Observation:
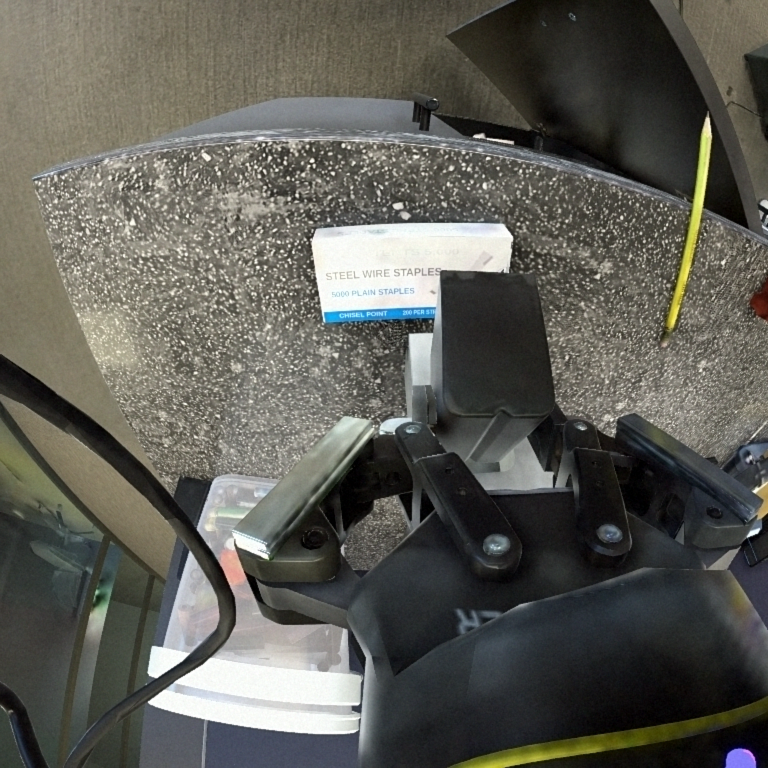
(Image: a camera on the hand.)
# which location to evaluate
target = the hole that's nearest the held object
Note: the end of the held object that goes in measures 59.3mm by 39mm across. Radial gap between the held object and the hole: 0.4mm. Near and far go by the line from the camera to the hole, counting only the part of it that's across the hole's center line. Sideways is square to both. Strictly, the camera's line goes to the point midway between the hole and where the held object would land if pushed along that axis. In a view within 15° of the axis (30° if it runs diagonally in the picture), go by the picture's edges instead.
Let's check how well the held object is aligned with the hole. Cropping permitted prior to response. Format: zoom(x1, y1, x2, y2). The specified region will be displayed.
zoom(340, 280, 650, 590)
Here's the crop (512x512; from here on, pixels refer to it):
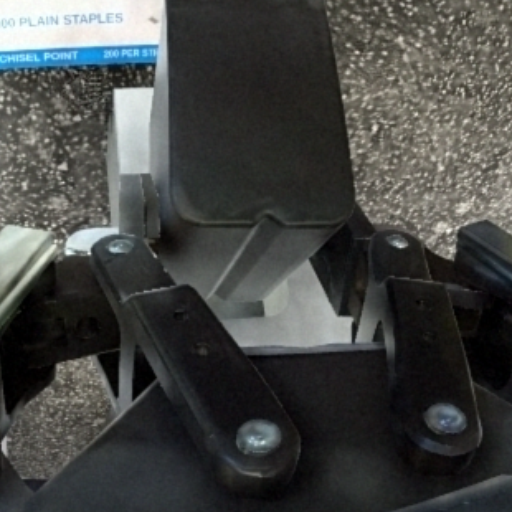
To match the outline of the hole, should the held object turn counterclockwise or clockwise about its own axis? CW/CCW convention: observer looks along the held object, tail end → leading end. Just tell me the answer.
Counterclockwise
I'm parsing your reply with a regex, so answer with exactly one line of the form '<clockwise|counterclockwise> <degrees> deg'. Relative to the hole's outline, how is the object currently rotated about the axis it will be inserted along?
clockwise 4 deg
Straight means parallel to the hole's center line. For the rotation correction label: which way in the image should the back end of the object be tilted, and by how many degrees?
Left, 3°
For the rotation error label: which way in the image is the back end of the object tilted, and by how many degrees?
Right, 3°
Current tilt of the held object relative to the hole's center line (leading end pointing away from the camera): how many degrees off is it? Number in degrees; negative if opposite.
8
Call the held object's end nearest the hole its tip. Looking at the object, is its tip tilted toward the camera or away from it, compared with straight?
away
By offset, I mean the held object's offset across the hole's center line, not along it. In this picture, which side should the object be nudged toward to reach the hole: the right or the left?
It should be nudged toward the right.
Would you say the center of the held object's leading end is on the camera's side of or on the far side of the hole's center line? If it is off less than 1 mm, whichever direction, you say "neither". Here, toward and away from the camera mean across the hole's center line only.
Far side
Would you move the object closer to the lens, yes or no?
Yes
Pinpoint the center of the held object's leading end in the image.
(211, 209)
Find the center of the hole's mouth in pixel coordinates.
(218, 230)
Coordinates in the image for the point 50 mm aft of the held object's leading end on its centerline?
(242, 138)
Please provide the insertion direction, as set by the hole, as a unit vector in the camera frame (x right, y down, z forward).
[0.04, 0.52, 0.85]
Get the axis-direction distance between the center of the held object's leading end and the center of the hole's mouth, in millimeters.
7.5 mm
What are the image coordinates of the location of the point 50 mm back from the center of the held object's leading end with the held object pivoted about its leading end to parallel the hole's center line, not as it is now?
(239, 113)
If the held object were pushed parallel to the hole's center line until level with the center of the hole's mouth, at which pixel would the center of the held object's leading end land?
(208, 220)
